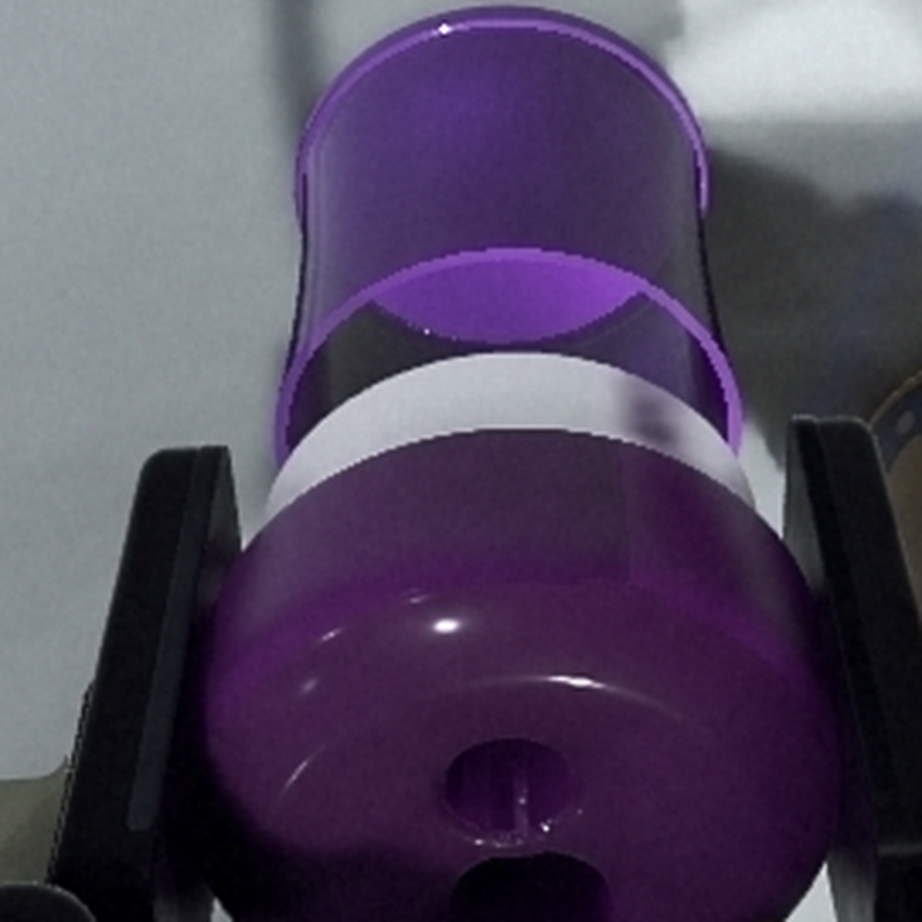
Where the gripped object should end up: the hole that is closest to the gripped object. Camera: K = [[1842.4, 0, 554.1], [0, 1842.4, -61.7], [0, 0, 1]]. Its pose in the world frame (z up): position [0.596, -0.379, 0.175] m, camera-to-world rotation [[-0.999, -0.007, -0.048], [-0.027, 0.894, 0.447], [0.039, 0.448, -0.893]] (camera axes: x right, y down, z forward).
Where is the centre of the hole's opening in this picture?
(509, 439)

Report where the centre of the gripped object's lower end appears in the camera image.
(510, 554)

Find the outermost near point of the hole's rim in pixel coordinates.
(504, 259)

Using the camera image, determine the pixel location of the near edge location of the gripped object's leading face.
(505, 352)

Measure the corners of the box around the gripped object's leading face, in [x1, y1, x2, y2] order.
[258, 352, 758, 734]

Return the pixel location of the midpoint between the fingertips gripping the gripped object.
(510, 505)

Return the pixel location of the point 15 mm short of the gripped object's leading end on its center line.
(514, 705)

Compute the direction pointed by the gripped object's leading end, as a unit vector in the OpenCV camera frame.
[-0.04, -0.43, 0.90]

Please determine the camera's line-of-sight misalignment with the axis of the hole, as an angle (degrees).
42

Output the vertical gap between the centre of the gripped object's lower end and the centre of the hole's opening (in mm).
23.1

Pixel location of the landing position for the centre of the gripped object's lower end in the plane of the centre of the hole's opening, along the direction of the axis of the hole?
(506, 364)

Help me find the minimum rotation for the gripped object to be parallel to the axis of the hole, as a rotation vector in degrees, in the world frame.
[-1, 0, 0]

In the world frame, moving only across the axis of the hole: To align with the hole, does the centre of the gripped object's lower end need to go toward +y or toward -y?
+y

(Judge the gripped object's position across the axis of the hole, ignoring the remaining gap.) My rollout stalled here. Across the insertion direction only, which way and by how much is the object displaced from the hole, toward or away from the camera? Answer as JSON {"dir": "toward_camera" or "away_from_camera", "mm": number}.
{"dir": "toward_camera", "mm": 8.9}

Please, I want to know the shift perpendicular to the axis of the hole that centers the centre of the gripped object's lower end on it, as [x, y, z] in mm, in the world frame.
[-0.4, 8.9, 0.0]

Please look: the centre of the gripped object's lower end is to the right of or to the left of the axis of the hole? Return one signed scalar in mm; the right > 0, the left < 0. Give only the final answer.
-0.1

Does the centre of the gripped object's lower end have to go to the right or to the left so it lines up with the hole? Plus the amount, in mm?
0.1 mm right
